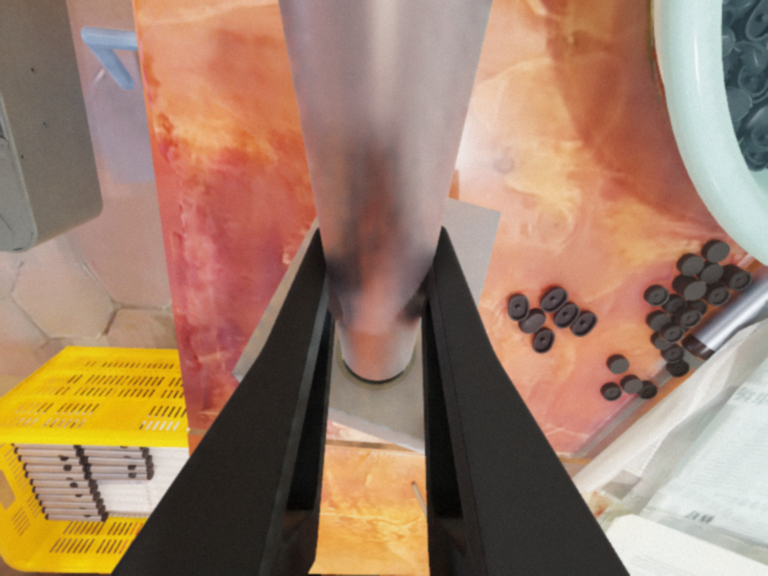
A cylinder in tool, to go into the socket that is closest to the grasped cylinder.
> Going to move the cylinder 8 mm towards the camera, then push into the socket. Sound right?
Not yet. That move goes the wrong way. Shift the cylinder 8 mm away from the camera. Then guide it straight in.
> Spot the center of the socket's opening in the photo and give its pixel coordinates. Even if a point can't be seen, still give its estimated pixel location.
(375, 350)
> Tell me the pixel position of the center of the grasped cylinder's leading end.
(377, 345)
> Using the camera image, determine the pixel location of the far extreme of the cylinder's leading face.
(380, 313)
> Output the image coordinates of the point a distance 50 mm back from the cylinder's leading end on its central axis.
(379, 257)
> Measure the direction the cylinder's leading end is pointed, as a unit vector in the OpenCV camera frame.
[-0.02, 0.49, 0.87]
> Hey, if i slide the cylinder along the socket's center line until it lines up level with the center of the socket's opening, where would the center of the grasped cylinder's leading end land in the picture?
(375, 370)
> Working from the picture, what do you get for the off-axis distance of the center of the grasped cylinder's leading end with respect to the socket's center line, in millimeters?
8 mm
